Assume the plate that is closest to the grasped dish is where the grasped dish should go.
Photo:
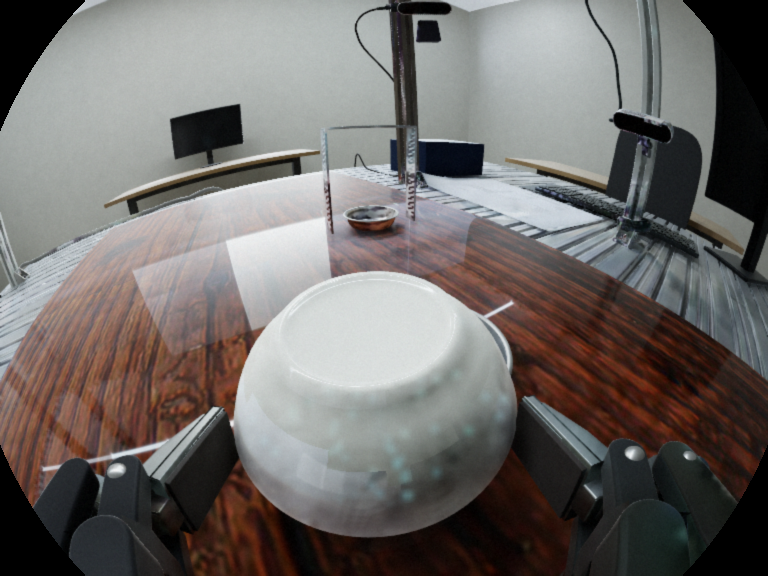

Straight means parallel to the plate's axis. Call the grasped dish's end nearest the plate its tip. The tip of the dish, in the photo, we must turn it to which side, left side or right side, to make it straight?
left
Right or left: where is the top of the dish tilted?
left
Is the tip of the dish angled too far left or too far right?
Too far right
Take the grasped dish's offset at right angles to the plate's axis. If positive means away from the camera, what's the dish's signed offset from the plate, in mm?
-34.1 mm
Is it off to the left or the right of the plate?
left
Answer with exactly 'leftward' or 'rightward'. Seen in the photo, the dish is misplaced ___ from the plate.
leftward
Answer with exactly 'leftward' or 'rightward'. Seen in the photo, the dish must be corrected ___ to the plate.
rightward
